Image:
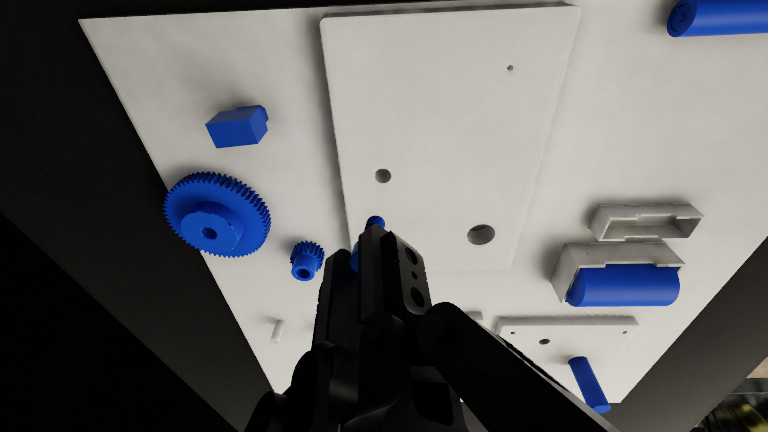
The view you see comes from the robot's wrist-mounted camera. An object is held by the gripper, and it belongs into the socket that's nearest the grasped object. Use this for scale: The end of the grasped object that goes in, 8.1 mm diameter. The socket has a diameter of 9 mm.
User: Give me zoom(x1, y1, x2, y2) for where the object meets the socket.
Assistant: zoom(330, 150, 440, 260)
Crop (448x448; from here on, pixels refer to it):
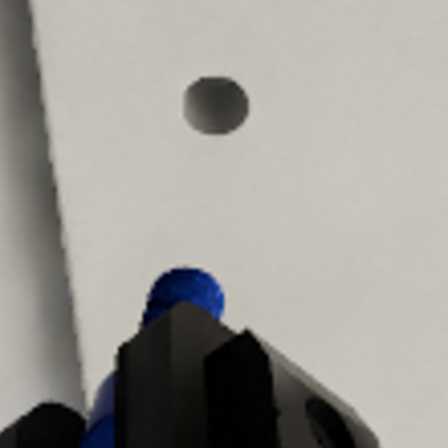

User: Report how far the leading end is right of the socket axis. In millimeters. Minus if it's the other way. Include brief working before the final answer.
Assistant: Leading end at (187, 297), socket at (214, 106)
Gap along the axis ≈ 42.6 mm
Pushed straight in, it lands at (200, 95)
Its miss has a component of 14.7 px left
Scale that way ≈ 7.52 px/mm
Offset = 14.7 / 7.52 = 2.0 mm
So: -2.0

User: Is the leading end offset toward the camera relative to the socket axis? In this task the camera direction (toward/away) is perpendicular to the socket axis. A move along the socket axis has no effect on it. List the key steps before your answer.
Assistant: Leading end at (187, 297), socket at (214, 106)
Gap along the axis ≈ 42.6 mm
Pushed straight in, it lands at (200, 95)
Its miss has a component of 10.1 px toward the camera
Scale that way ≈ 6.53 px/mm
Offset = 10.1 / 6.53 = 1.5 mm
So: Yes
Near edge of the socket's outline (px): (216, 76)
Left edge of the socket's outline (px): (181, 104)
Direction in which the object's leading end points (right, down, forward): [0.11, -0.52, 0.85]
